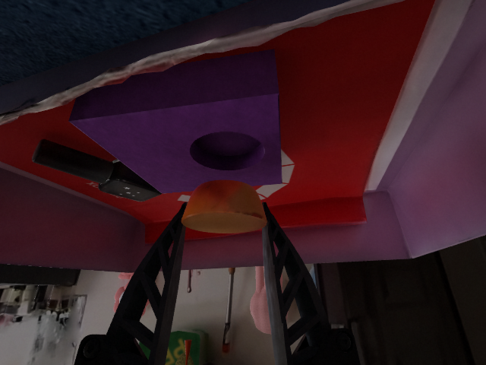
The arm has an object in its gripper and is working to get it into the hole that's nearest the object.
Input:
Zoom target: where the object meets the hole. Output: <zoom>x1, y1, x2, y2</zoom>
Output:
<zoom>160, 100, 300, 240</zoom>
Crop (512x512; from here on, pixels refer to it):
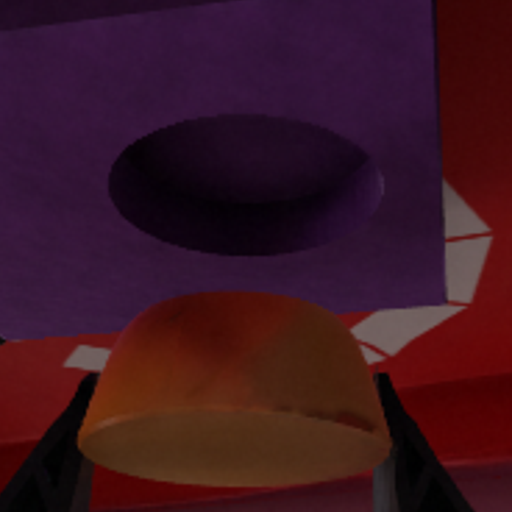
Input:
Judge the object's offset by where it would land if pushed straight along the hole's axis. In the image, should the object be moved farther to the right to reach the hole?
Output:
Yes
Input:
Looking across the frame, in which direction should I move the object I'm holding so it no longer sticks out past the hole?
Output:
To the right.
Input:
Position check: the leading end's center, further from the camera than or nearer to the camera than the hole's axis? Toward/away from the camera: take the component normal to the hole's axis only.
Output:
Further
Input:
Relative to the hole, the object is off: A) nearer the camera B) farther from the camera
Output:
B
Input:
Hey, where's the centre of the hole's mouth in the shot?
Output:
(246, 195)
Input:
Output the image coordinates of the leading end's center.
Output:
(239, 334)
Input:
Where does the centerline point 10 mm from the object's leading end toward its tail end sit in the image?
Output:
(237, 405)
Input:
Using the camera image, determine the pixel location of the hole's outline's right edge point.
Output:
(382, 197)
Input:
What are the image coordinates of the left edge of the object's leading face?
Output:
(124, 331)
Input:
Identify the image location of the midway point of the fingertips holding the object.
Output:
(239, 345)
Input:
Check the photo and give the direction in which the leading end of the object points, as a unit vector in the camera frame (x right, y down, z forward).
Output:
[0.00, -0.92, 0.40]
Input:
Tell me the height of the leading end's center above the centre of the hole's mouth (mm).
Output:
20.4
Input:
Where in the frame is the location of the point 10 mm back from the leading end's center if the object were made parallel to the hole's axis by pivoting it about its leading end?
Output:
(239, 405)
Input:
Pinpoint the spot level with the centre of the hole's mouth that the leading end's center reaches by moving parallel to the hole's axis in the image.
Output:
(240, 203)
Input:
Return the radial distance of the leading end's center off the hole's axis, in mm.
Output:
2.5
